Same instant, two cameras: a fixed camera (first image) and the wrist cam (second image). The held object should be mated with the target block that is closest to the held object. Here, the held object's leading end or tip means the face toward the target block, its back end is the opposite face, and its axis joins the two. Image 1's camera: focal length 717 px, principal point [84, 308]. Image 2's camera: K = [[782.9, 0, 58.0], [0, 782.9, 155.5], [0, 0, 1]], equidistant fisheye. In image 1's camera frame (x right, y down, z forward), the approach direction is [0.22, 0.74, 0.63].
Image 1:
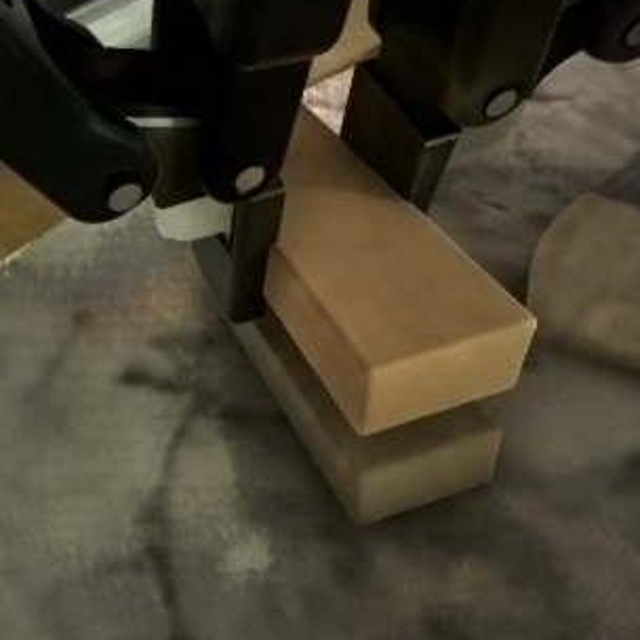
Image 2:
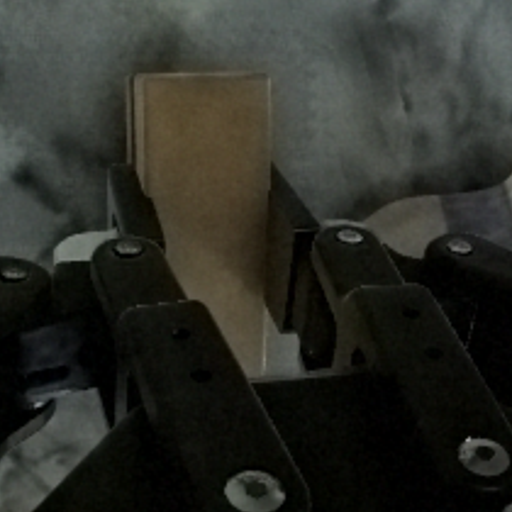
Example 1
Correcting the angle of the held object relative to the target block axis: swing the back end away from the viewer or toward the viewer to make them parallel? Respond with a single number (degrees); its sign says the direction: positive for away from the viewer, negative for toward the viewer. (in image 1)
2

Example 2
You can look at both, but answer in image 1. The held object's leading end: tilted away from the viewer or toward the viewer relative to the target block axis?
Away

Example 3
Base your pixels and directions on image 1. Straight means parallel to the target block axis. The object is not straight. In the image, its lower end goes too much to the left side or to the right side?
left

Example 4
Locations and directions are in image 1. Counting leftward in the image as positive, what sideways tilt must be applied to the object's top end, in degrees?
3°
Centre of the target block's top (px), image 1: [318, 309]
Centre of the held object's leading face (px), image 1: [315, 262]
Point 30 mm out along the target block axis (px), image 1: [315, 177]
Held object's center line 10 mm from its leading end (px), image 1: [318, 218]
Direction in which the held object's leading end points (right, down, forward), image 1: [0.17, 0.71, 0.68]
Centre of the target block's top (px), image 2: [188, 237]
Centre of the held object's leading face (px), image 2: [194, 250]
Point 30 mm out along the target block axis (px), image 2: [212, 267]
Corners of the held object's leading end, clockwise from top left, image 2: [133, 73], [251, 70], [244, 404], [137, 412]
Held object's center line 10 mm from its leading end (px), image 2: [204, 263]
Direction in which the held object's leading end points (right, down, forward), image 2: [-0.03, -0.15, 0.99]
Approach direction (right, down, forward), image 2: [0.01, -0.09, 1.00]
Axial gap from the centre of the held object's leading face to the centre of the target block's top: 12 mm
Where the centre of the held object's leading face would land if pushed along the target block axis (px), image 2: [186, 239]
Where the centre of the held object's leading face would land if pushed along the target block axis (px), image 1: [316, 311]
